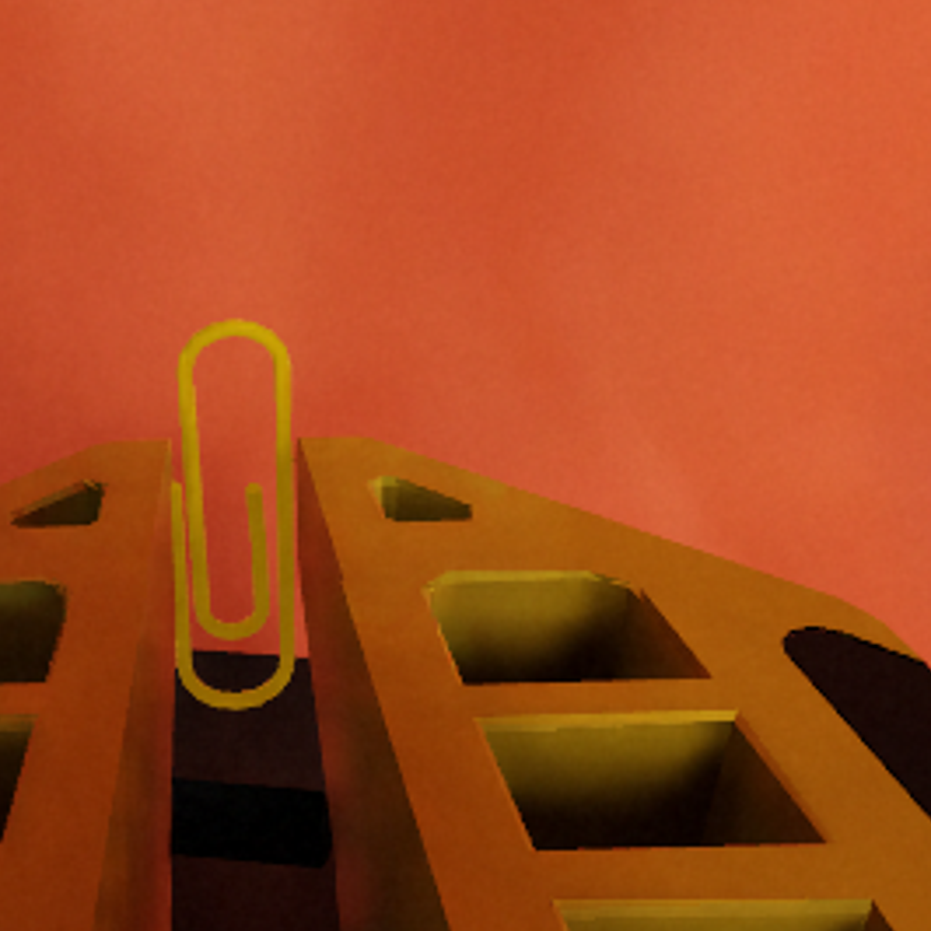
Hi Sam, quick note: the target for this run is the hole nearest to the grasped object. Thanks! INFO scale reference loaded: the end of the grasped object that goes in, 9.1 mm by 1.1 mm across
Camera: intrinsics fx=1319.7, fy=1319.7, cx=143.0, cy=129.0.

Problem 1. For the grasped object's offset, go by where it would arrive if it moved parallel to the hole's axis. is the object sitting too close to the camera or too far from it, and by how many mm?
too far from the camera, 2 mm

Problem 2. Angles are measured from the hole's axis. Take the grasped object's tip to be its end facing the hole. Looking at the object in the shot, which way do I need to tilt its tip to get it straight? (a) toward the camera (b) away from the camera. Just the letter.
b

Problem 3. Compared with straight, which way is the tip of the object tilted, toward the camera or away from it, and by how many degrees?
Toward the camera, 8°

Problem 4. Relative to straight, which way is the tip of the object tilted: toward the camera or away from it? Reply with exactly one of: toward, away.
toward

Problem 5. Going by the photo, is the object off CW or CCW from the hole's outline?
It's off 9° CCW.

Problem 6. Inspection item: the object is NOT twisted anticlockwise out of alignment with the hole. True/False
False
